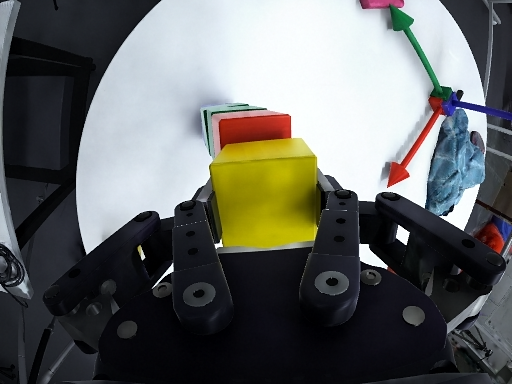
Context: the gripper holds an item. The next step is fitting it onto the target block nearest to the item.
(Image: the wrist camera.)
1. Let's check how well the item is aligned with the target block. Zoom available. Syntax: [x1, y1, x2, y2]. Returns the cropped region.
[160, 70, 360, 270]
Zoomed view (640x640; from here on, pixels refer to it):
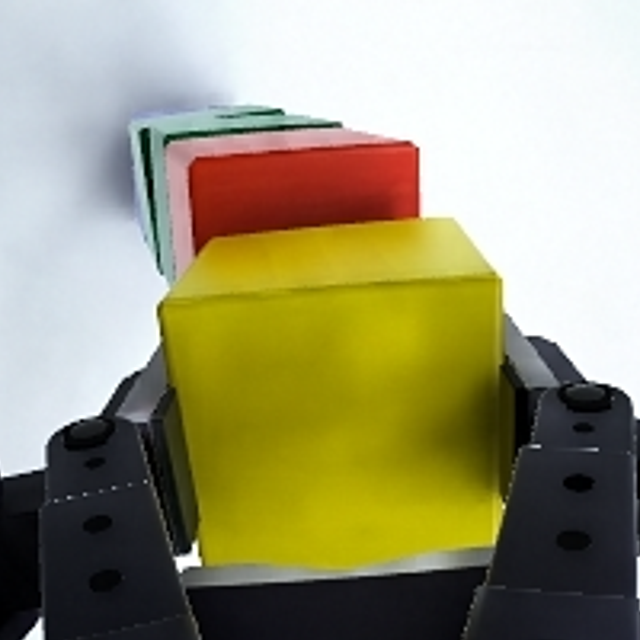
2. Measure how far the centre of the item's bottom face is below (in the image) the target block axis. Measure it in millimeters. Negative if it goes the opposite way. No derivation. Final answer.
14.7
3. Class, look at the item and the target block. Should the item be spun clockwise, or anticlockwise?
clockwise
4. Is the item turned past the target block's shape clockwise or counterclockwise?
counterclockwise
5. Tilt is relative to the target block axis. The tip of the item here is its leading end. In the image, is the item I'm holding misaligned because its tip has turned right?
Yes
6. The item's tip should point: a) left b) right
a
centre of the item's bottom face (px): (341, 342)
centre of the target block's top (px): (314, 264)
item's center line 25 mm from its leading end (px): (343, 388)
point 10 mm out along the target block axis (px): (328, 276)
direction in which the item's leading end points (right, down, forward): [0.03, -0.38, 0.92]
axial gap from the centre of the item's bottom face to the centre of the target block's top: 9.1 mm
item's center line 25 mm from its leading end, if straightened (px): (385, 388)
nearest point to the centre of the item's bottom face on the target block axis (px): (327, 275)
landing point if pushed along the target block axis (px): (328, 329)
